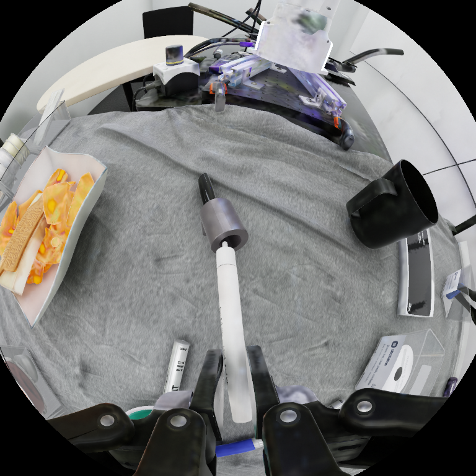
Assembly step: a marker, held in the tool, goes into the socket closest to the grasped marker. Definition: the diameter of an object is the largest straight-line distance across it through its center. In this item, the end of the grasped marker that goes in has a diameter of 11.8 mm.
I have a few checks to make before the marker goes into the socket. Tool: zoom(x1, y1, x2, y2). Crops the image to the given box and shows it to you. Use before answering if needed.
zoom(190, 200, 290, 300)
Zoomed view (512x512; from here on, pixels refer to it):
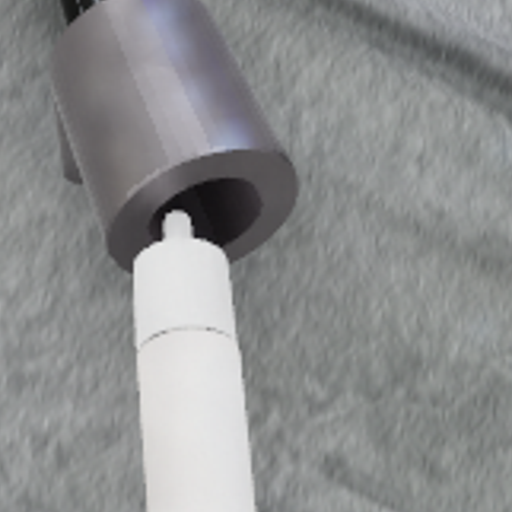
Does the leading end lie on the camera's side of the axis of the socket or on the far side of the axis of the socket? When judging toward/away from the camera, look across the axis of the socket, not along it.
camera's side
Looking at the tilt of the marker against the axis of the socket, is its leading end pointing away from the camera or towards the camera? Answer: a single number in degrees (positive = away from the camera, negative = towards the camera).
7
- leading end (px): (176, 213)
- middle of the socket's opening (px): (205, 219)
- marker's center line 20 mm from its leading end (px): (186, 343)
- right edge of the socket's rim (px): (262, 194)
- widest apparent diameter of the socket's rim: 123 px
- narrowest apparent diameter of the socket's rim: 68 px
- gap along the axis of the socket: 1.7 mm
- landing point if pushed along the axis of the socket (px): (172, 204)
